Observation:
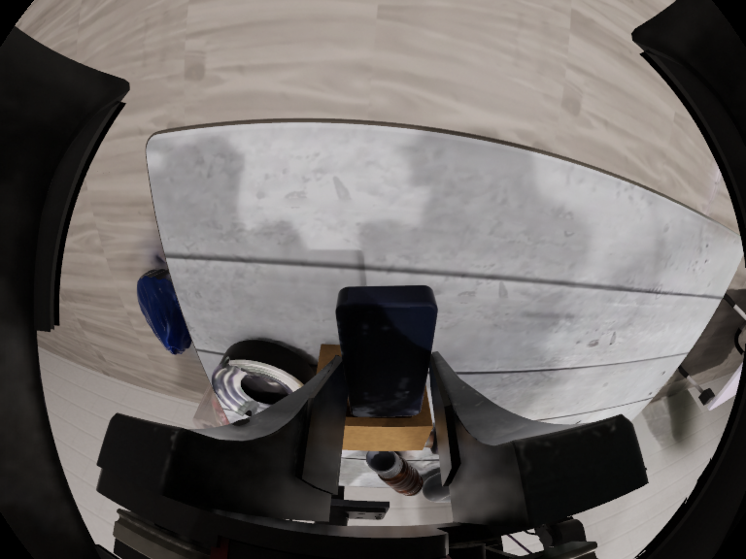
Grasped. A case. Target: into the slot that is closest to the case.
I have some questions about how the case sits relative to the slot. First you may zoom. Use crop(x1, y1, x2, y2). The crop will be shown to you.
crop(260, 220, 480, 440)
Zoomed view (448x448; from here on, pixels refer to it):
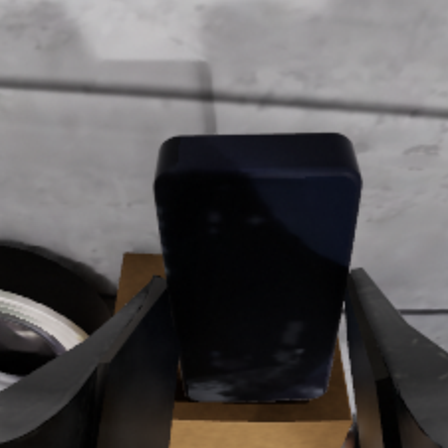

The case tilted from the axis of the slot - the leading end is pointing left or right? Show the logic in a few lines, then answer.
Leading end at (255,384)
50 mm back along its center line: (256,275)
If it were straight, that would be at (276,267)
The difference has a component of 18.4 px left
At about 4.28 px/mm, that's 18.4 / 4.28 = 4.3 mm
Its back end leans asin(4.3 / 50) = 5° that way, so its leading end points right
Final answer: right

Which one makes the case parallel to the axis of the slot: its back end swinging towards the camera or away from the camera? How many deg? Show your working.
Leading end at (255,384)
50 mm back along its center line: (256,275)
If it were straight, that would be at (276,267)
The difference has a component of 9.4 px towards the camera
At about 3.05 px/mm, that's 9.4 / 3.05 = 3.1 mm
Its back end leans asin(3.1 / 50) = 4° that way, so its leading end points away from the camera
Final answer: 4 deg away

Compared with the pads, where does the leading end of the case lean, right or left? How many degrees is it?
5 deg left

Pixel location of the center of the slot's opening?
(239,384)

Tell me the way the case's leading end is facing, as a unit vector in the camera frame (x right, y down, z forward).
[0.02, 0.82, 0.58]

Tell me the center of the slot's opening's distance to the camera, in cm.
19.0 cm

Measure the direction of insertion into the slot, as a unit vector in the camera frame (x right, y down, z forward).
[-0.07, 0.84, 0.53]

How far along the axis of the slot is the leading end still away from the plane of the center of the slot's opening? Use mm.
4.6 mm

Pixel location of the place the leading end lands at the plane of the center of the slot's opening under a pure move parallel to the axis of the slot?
(253,392)
